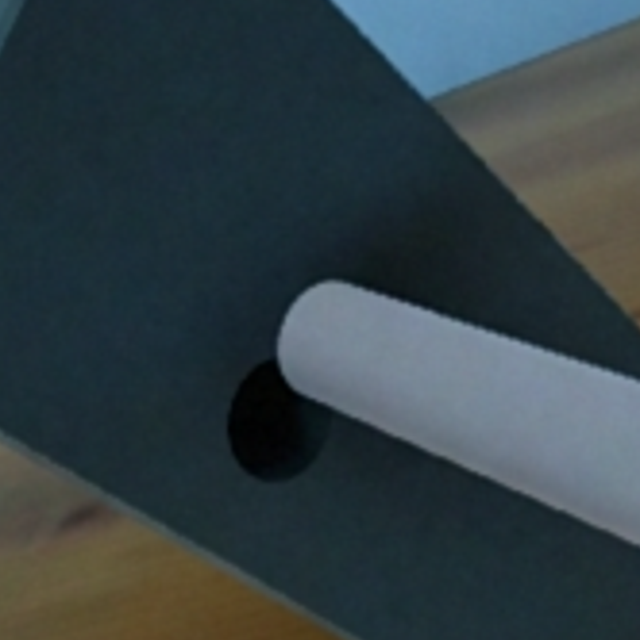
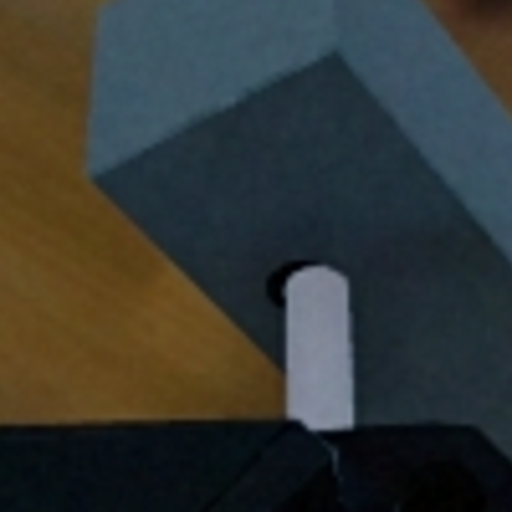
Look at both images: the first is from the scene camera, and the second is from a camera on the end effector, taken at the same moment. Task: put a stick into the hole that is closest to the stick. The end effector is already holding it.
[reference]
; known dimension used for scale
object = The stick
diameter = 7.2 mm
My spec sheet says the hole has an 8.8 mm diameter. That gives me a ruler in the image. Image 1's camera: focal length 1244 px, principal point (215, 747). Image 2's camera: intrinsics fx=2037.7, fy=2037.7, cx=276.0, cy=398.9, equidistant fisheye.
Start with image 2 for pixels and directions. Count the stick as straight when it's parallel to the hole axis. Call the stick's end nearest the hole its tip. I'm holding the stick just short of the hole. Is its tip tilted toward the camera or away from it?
Toward the camera.
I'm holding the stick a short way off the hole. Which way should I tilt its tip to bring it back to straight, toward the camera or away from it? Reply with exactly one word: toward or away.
away
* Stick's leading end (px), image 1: (319, 338)
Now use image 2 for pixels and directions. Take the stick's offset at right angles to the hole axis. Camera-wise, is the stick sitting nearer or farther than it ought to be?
nearer
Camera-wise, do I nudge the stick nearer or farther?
farther
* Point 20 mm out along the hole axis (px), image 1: (469, 480)
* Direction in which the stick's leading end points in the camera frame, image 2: [-0.01, -0.82, 0.57]
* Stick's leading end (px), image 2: (316, 284)
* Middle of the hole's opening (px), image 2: (302, 287)
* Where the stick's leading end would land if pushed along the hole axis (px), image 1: (271, 327)
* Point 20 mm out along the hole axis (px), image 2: (306, 413)
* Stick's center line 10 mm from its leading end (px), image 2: (318, 354)
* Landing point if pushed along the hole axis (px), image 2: (315, 250)
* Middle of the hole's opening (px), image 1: (281, 420)
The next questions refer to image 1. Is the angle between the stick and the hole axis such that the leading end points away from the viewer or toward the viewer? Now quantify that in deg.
4 degrees toward
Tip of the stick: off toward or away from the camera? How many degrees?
Toward, 4°
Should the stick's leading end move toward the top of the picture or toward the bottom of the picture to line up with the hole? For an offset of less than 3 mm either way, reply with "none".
Down
